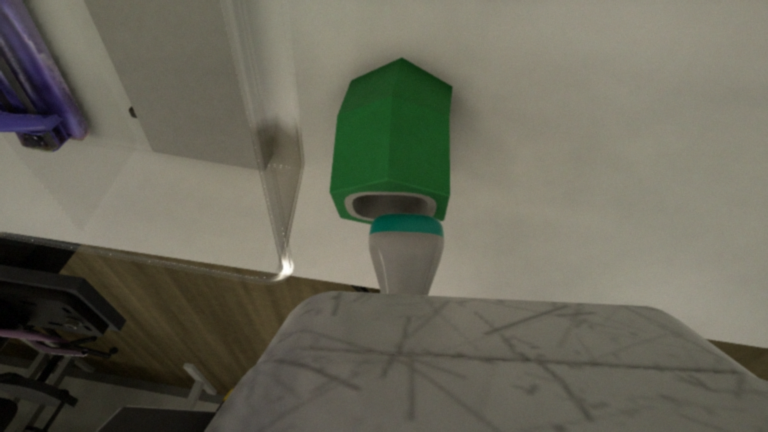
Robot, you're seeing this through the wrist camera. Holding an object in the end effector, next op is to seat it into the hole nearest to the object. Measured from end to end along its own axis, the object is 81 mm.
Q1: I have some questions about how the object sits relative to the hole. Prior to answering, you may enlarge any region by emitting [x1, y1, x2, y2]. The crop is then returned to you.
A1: [280, 170, 460, 350]
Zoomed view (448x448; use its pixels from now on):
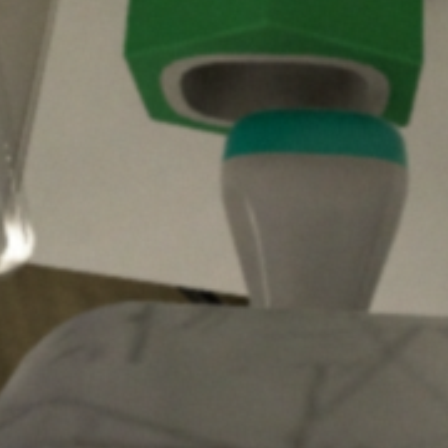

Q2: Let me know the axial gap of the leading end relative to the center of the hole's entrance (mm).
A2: 5.2

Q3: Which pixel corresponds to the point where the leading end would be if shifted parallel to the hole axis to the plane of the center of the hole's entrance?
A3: (317, 91)

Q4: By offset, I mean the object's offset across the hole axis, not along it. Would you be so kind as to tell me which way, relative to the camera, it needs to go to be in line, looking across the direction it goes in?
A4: Away from the camera

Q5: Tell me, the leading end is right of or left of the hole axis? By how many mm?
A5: 6.4 mm right

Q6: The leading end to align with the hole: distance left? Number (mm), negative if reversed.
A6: 6.4

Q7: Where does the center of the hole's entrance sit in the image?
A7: (275, 95)

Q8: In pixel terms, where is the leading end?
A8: (316, 124)
